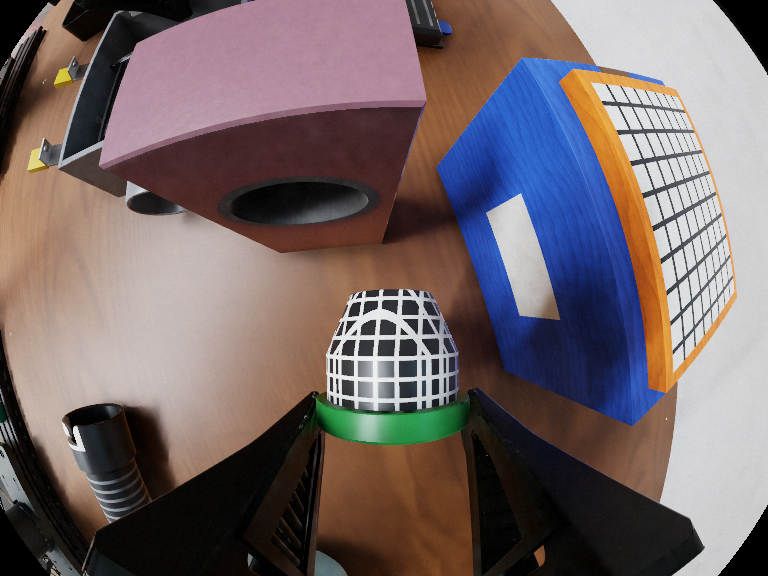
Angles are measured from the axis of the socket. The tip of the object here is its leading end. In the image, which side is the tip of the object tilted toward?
Right
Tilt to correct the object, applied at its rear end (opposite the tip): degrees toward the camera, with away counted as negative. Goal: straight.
-8°
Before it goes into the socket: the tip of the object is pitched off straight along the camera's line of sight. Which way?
Away from the lens
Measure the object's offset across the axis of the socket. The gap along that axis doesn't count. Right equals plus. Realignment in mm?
-26.5 mm
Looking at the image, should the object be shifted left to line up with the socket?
Yes
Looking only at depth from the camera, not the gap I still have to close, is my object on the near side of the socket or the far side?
It's on the near side.
